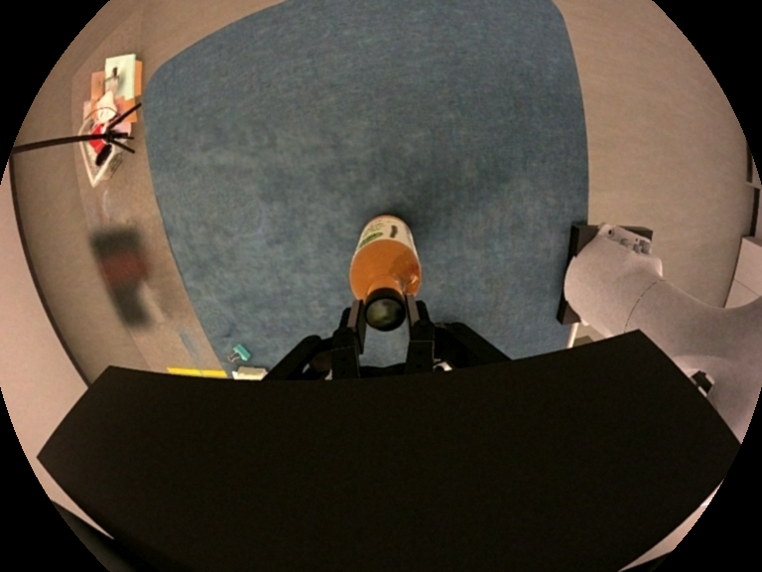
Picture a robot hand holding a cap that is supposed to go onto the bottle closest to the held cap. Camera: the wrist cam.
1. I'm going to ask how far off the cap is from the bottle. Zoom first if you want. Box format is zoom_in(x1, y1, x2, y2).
zoom_in(350, 260, 450, 360)
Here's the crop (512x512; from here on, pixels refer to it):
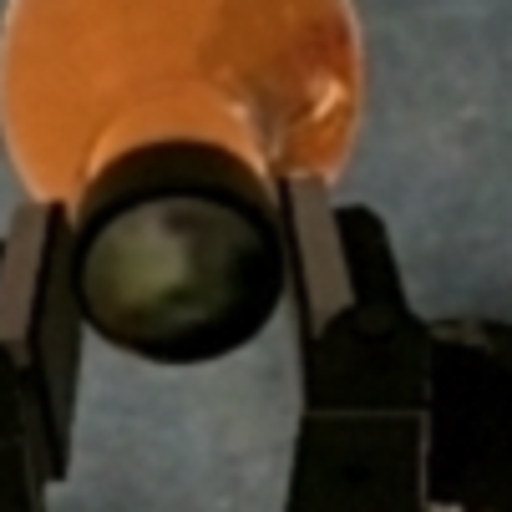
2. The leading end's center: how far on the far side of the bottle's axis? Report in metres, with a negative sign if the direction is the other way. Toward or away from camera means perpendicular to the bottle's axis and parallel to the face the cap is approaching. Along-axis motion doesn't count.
0.002
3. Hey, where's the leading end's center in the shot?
[177, 228]
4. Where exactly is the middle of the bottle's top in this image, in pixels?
[175, 211]
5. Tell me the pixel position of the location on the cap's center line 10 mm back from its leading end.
[176, 263]
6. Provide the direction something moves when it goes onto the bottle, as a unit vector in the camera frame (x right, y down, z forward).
[0.03, -0.42, 0.91]
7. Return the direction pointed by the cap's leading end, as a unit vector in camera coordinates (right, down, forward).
[0.03, -0.43, 0.90]
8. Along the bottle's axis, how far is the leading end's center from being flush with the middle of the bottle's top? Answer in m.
0.002 m
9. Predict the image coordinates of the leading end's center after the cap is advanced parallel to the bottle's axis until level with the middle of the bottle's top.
[177, 222]
